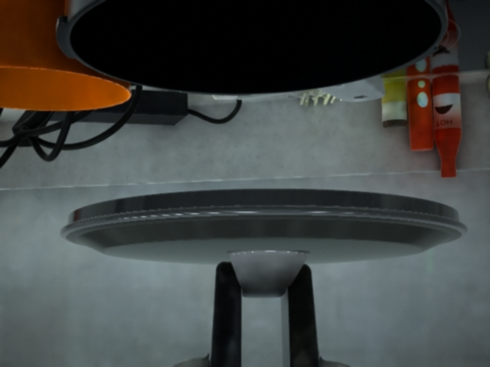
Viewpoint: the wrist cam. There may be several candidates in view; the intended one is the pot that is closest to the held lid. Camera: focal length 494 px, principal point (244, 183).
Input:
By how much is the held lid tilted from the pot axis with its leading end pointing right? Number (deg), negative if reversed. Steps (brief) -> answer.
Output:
Leading end at (261, 226)
20 mm back along its center line: (261, 294)
If it were straight, that would be at (263, 293)
The difference has a component of 1.4 px left
At about 3.39 px/mm, that's 1.4 / 3.39 = 0.4 mm
Its tail end leans asin(0.4 / 20) = 1° that way, so its leading end points right
Answer: 1
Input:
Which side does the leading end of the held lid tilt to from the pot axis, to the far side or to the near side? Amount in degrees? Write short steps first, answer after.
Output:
Leading end at (261, 226)
20 mm back along its center line: (261, 294)
If it were straight, that would be at (263, 293)
The difference has a component of 2.1 px to the near side
At about 0.6 px/mm, that's 2.1 / 0.6 = 3.5 mm
Its tail end leans asin(3.5 / 20) = 10° that way, so its leading end points to the far side
Answer: far side, 10°
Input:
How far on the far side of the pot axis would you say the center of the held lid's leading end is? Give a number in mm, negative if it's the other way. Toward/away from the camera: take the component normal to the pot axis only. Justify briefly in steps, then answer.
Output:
Leading end at (261, 226), pot at (254, 53)
Gap along the axis ≈ 54.5 mm
Pushed straight on, it lands at (256, 47)
Its miss has a component of 6.2 px to the near side
Scale that way ≈ 1.01 px/mm
Offset = 6.2 / 1.01 = 6.1 mm
Answer: -6.1
